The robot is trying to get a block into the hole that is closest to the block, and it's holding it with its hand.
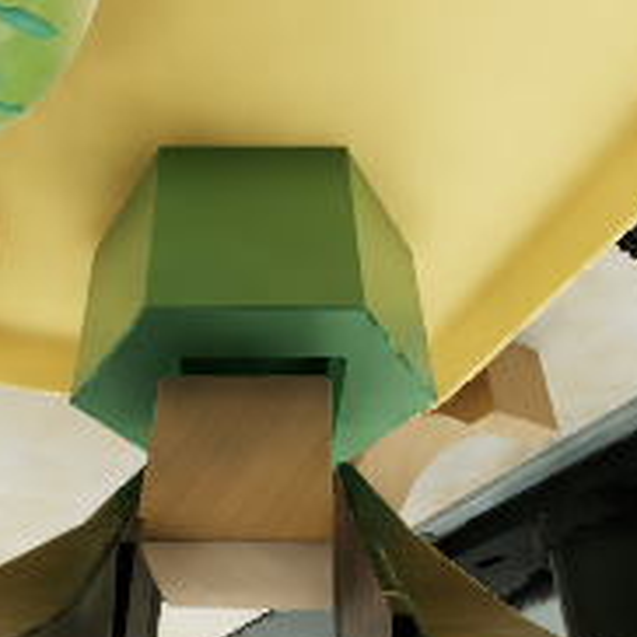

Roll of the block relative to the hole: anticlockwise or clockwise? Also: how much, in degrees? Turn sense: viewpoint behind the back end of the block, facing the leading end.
Anticlockwise, 5°

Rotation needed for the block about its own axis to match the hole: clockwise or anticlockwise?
Clockwise

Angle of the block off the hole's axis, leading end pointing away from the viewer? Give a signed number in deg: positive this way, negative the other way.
3

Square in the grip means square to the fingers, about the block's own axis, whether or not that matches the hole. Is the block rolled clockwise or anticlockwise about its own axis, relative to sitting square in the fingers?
Anticlockwise

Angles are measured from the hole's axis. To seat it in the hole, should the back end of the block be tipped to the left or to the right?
right

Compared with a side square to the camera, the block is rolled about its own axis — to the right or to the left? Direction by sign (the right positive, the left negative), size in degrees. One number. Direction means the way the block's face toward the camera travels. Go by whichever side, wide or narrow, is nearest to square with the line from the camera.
-7

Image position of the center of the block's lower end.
(251, 420)

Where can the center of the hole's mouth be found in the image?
(254, 404)

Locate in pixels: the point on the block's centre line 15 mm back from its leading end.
(246, 494)

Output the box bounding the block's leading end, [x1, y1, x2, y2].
[159, 373, 331, 459]

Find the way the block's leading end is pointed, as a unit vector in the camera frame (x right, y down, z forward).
[0.04, -0.75, 0.65]

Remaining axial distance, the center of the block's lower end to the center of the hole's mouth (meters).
0.0030 m

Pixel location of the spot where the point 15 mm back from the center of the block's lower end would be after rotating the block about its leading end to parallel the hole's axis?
(251, 497)

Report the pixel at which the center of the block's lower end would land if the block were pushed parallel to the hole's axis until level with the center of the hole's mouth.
(251, 405)
